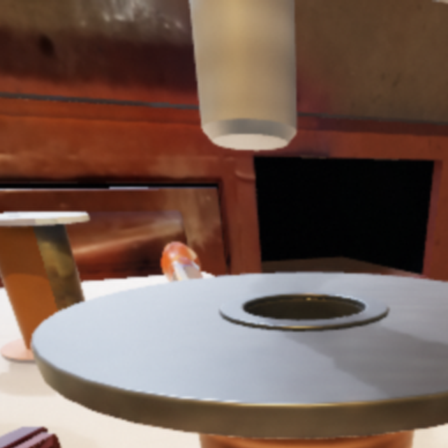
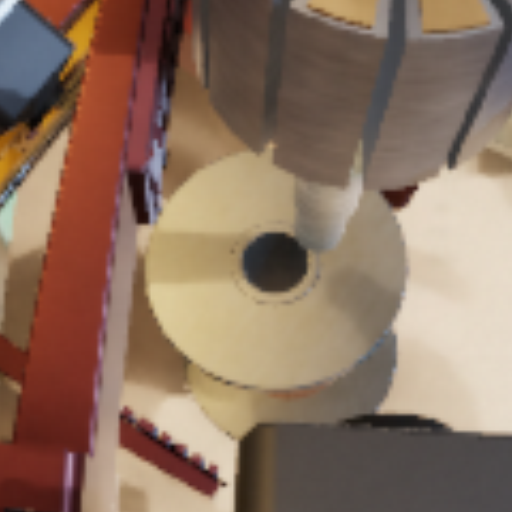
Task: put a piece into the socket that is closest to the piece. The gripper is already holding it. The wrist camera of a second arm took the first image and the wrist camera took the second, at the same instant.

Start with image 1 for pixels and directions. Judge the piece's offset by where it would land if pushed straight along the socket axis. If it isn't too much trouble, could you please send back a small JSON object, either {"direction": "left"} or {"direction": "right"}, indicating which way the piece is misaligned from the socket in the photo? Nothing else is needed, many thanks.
{"direction": "left"}

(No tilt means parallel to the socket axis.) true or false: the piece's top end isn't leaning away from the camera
false

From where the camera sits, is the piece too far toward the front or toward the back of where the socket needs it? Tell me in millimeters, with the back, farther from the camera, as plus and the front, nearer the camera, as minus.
+7.7 mm
